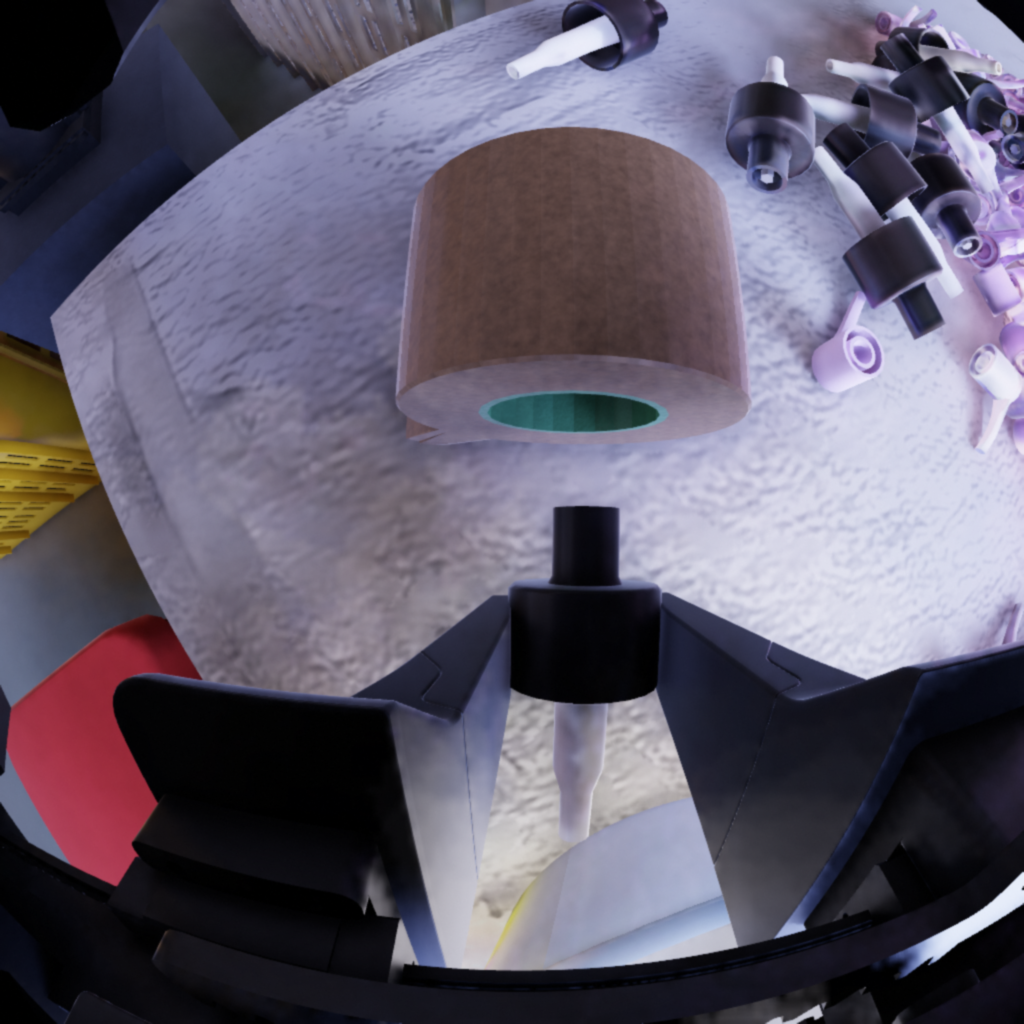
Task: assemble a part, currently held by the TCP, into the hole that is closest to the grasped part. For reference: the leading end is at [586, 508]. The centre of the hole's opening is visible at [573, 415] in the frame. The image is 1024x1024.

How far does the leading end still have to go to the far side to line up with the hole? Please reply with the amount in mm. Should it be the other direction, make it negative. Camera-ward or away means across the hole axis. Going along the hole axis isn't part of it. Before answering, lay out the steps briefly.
Leading end at [586, 508], hole at [573, 415]
Gap along the axis ≈ 17.2 mm
Pushed straight in, it lands at [587, 423]
Its miss has a component of 7.8 px to the far side
Scale that way ≈ 1.08 px/mm
Offset = 7.8 / 1.08 = 7.2 mm
Answer: -7.2
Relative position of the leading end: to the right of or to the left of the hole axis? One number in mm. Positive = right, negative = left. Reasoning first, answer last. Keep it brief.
Leading end at [586, 508], hole at [573, 415]
Gap along the axis ≈ 17.2 mm
Pushed straight in, it lands at [587, 423]
Its miss has a component of 13.9 px right
Scale that way ≈ 5.09 px/mm
Offset = 13.9 / 5.09 = 2.7 mm
Answer: +2.7
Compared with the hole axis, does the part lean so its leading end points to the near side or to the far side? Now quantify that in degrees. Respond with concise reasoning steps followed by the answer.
Leading end at [586, 508]
50 mm back along its center line: [578, 747]
If it were straight, that would be at [576, 745]
The difference has a component of 1.8 px to the near side
At about 1.86 px/mm, that's 1.8 / 1.86 = 1.0 mm
Its rear end leans asin(1.0 / 50) = 1° that way, so its leading end points to the far side
Answer: 1° to the far side
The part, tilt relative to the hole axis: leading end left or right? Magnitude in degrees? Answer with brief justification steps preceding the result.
Leading end at [586, 508]
50 mm back along its center line: [578, 747]
If it were straight, that would be at [576, 745]
The difference has a component of 2.1 px right
At about 4.75 px/mm, that's 2.1 / 4.75 = 0.4 mm
Its rear end leans asin(0.4 / 50) = 0° that way
Answer: 0°
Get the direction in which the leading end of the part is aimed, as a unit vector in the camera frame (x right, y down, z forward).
[0.02, -1.00, 0.05]
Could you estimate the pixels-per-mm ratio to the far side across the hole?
1.2
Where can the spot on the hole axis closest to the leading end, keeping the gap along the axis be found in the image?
[572, 506]
